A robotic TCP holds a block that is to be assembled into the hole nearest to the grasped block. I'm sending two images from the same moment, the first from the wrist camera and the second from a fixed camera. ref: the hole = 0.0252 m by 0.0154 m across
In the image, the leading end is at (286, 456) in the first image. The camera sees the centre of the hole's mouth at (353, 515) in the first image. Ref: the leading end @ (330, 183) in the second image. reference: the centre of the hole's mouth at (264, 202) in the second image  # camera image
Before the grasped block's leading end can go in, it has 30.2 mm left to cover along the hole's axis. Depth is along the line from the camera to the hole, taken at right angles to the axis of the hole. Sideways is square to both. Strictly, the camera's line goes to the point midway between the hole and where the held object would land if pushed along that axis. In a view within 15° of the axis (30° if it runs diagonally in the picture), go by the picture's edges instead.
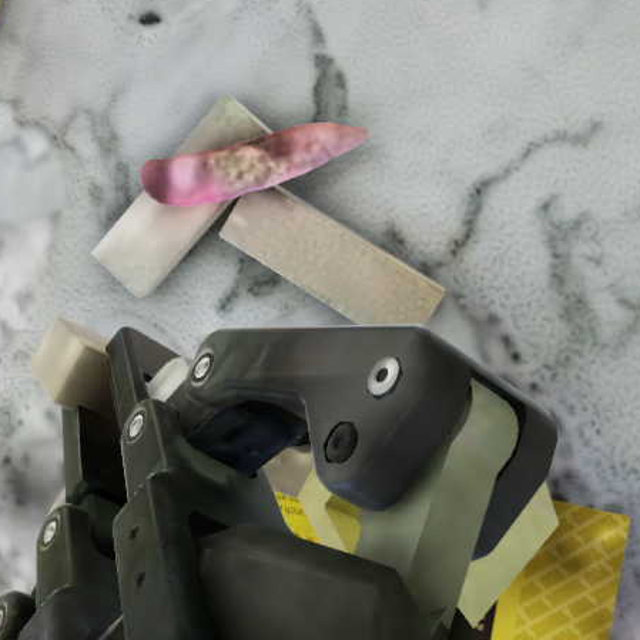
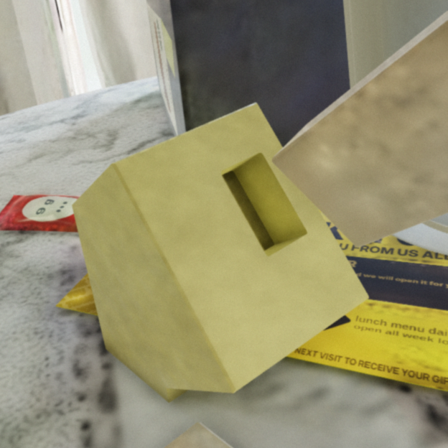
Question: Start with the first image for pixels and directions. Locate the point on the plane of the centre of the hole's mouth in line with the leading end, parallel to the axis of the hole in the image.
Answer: (366, 489)
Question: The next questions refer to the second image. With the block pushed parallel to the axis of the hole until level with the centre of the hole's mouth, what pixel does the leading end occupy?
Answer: (246, 221)
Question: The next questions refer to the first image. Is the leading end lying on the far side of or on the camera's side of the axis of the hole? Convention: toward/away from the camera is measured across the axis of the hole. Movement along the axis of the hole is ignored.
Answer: camera's side
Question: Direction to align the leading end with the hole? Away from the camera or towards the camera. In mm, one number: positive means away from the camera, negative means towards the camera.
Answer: 1.9
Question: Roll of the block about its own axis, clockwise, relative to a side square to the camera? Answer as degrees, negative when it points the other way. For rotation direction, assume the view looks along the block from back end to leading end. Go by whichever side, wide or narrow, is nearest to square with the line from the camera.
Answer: 11.5
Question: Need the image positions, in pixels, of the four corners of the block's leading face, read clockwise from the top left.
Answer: (277, 415), (323, 451), (296, 500), (253, 459)
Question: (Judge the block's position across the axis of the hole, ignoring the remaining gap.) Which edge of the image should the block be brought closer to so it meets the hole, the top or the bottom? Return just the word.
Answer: bottom
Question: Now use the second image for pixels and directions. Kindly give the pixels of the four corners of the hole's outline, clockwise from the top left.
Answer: (219, 171), (261, 151), (308, 233), (267, 257)
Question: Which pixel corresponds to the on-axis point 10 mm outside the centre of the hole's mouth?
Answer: (289, 191)
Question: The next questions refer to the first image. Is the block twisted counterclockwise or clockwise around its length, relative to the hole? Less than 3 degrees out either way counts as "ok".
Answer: counterclockwise
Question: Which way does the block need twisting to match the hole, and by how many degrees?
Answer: Clockwise, 14.3°
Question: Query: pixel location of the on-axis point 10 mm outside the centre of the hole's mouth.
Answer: (327, 504)
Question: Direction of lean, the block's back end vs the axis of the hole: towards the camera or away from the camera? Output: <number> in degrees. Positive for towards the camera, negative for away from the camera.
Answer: 5.6
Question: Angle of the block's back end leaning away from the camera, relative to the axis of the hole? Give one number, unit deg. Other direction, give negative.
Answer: -5.6
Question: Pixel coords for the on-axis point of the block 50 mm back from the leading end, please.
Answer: (142, 394)
